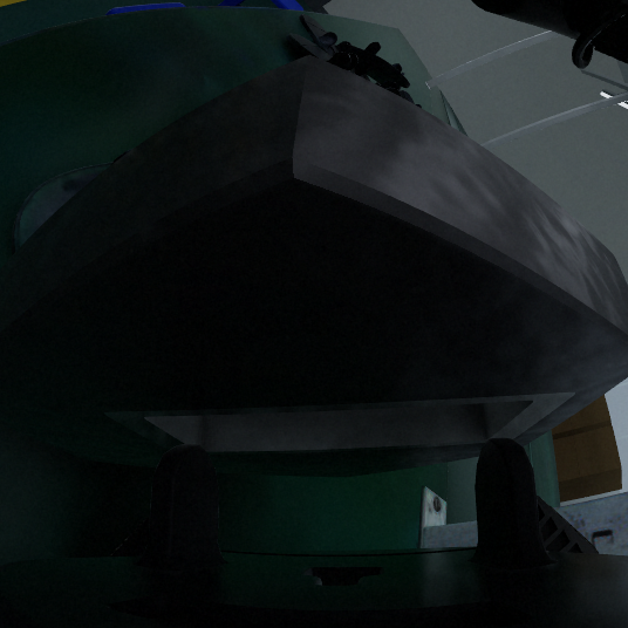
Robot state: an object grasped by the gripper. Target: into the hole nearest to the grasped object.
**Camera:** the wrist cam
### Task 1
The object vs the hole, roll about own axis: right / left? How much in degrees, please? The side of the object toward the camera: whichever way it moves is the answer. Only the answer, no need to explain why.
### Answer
1 deg left
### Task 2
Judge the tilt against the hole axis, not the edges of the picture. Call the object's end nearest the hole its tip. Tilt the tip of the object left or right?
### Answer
Left
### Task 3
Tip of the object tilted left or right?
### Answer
Right
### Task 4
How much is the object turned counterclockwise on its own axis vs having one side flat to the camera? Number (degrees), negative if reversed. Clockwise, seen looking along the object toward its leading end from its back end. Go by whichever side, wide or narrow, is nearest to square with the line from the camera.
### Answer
4
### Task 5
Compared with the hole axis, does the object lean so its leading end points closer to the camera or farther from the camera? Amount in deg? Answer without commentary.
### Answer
0 deg
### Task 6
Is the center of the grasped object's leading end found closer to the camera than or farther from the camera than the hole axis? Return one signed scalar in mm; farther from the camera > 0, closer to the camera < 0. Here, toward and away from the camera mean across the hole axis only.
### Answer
-3.4
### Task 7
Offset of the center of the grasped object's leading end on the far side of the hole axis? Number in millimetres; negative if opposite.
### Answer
-3.4
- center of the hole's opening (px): (338, 433)
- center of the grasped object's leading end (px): (340, 445)
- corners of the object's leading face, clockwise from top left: (171, 439), (516, 432), (499, 444), (192, 450)
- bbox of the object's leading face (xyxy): [171, 432, 516, 450]
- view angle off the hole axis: 75 deg
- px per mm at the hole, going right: 5.2
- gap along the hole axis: 3.4 mm
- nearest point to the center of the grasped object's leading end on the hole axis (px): (339, 450)
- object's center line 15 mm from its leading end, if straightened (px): (344, 528)
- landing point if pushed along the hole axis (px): (340, 428)
